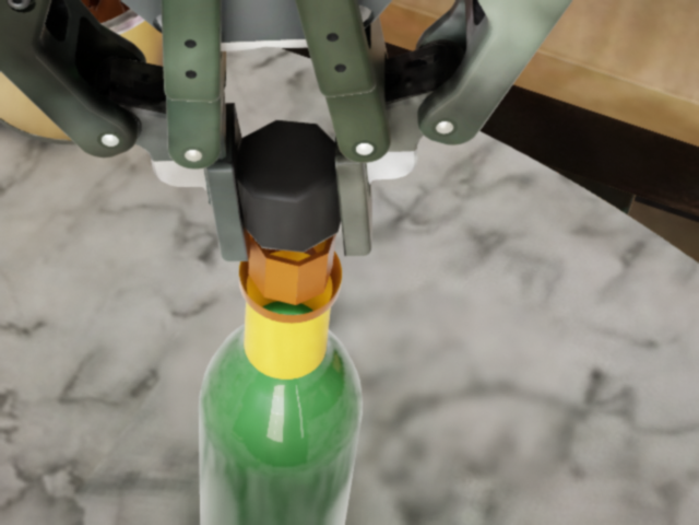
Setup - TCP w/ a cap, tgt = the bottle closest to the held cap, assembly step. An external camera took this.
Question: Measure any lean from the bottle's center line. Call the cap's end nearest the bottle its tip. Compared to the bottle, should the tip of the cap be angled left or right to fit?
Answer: Left.

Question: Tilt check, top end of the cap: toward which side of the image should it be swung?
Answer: Right

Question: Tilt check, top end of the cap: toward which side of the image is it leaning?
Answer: Left

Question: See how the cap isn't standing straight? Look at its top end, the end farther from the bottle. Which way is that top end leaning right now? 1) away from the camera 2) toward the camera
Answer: 1

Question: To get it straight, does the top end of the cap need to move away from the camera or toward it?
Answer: Toward
